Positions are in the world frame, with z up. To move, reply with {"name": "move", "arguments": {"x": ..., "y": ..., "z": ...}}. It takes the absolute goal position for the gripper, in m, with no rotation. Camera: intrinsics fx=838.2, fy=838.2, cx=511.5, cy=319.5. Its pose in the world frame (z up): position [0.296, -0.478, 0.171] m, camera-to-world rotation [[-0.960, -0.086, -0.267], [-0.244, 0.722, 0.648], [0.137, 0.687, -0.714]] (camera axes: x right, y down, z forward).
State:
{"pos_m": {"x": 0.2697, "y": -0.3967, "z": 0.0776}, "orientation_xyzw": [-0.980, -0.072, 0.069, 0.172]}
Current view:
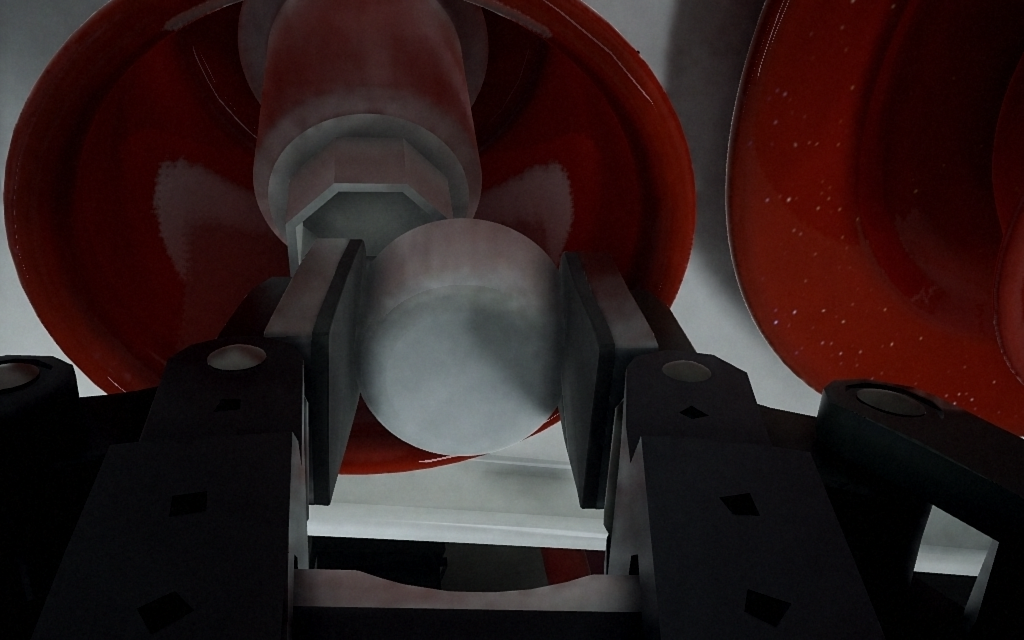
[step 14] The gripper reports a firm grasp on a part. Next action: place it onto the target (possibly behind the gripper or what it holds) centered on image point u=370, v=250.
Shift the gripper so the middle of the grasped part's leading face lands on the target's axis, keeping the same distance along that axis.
{"name": "move", "arguments": {"x": 0.2839, "y": -0.3998, "z": 0.0776}}
